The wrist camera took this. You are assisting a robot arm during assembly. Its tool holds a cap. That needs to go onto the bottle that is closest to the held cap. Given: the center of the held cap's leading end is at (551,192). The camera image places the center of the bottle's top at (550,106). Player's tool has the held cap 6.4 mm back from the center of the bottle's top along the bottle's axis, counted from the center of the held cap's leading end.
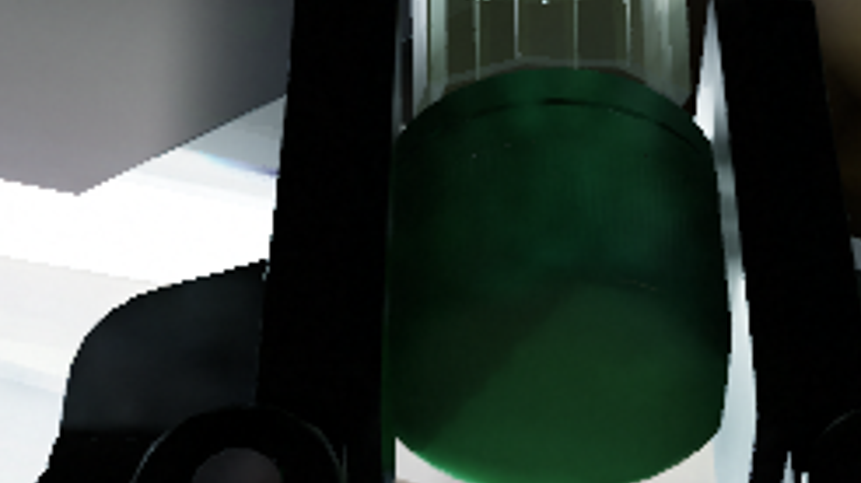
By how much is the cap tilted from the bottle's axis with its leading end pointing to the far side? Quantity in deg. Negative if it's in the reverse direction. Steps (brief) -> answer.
If it were straight, the cap would be seen about 72° from end-on
It's seen about 46° from end-on
Its back end leans 72 - 46 = 26° to the near side, so its leading end points to the far side
Answer: 26
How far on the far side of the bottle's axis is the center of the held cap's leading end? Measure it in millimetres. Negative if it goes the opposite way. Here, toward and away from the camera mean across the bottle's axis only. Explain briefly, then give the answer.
Leading end at (551,192), bottle at (550,106)
Gap along the axis ≈ 6.4 mm
Pushed straight on, it lands at (548,109)
Its miss has a component of 2.9 px to the far side
Scale that way ≈ 4.66 px/mm
Offset = 2.9 / 4.66 = 0.6 mm
Answer: 0.6
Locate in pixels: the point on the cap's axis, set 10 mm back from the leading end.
(554,296)
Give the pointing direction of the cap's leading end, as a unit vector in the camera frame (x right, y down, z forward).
[-0.03, -0.68, 0.73]
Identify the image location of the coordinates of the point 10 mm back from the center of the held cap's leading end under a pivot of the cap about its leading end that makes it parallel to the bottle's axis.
(555,326)
